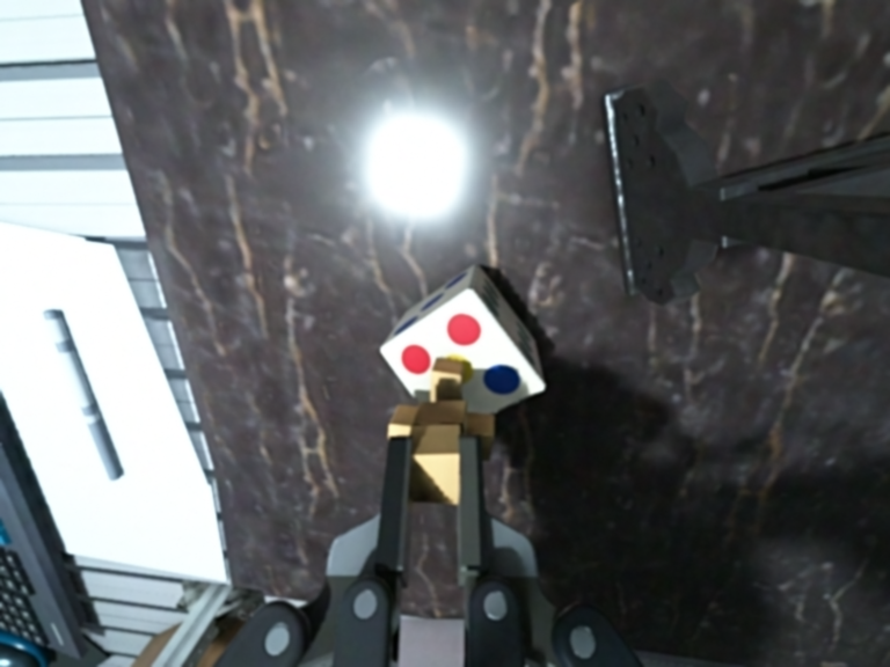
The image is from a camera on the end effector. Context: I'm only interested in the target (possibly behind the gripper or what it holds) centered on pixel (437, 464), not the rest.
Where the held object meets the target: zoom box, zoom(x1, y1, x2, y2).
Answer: zoom(350, 340, 550, 540)
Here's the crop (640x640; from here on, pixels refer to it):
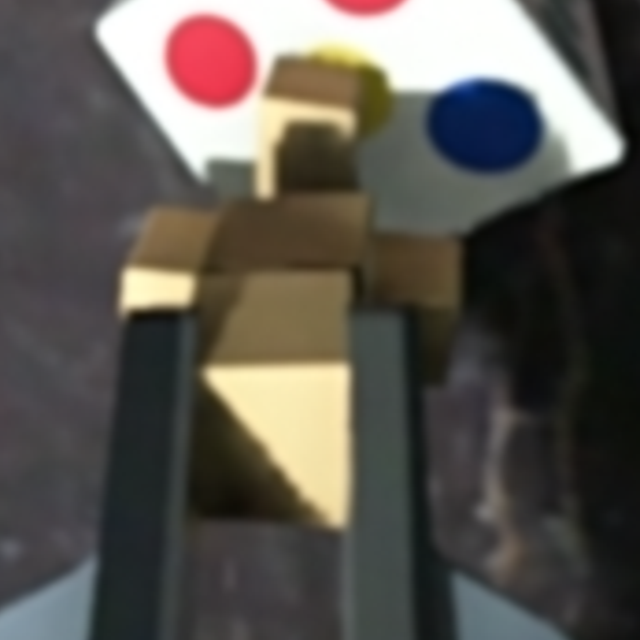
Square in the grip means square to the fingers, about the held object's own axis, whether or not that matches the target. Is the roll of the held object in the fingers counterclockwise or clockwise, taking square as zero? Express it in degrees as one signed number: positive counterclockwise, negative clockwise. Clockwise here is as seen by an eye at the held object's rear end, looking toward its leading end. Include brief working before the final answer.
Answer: Across its leading end, its midline runs from (190, 349) to (355, 345)
Square in the fingers, that would run from (190, 346) to (355, 348)
So it's rolled about 3° counterclockwise
Final answer: +3
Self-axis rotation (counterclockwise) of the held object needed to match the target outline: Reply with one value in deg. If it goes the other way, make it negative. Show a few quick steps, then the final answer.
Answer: Across its leading end, its midline runs from (190, 349) to (355, 345)
Matched to the target, that would run from (190, 347) to (355, 347)
So it's rolled about 2° counterclockwise
Final answer: -2
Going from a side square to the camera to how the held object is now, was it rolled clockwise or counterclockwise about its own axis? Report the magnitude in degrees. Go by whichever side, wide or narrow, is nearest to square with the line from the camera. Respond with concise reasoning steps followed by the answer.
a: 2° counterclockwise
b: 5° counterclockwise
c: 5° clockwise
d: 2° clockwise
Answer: Across its leading end, its midline runs from (190, 349) to (355, 345)
Square to the camera, that would run from (190, 343) to (355, 351)
So it's rolled about 5° counterclockwise
Final answer: b
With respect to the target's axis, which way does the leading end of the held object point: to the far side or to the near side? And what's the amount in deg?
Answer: Near side, 2°
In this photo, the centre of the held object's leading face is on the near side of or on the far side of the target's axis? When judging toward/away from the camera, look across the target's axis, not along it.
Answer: Near side
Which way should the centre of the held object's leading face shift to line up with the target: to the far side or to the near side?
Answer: Far side
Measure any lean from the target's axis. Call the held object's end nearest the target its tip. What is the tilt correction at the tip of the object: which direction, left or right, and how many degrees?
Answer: Right, 7°
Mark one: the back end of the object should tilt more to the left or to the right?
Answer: left
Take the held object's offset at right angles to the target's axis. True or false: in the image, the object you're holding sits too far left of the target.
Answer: True
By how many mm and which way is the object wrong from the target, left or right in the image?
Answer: 2.0 mm left
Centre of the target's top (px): (280, 399)
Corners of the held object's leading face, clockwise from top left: (183, 271), (353, 267), (357, 417), (198, 421)
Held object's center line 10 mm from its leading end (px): (269, 416)
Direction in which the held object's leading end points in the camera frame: [0.01, -0.41, 0.91]
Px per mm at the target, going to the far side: 7.2
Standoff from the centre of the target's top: 2.4 mm
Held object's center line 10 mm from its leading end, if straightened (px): (257, 412)
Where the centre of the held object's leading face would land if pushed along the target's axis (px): (276, 333)
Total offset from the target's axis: 8.8 mm
